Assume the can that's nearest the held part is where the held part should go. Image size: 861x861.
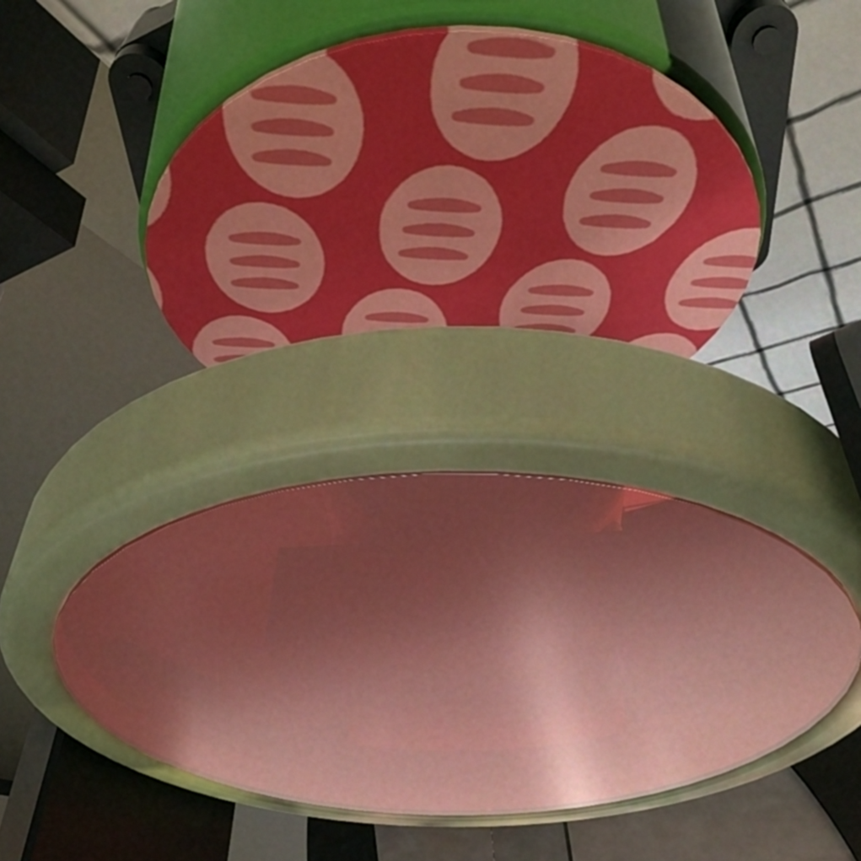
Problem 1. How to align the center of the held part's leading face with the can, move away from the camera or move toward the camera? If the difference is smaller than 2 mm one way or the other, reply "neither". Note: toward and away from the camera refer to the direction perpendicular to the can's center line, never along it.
away
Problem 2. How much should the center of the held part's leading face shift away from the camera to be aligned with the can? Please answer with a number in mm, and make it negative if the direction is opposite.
2.8
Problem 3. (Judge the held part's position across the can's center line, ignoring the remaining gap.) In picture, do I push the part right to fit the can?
Yes
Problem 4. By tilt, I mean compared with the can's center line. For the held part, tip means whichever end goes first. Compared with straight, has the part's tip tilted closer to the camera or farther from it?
Farther from the camera.
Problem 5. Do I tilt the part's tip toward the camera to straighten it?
Yes.
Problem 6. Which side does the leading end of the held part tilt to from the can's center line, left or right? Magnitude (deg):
right, 1°
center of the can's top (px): (451, 293)
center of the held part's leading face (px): (452, 612)
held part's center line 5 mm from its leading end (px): (452, 666)
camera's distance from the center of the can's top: 10.4 cm
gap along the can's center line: 38.0 mm
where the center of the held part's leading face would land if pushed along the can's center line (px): (441, 276)
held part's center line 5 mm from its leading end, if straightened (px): (453, 669)
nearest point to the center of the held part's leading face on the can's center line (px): (463, 623)
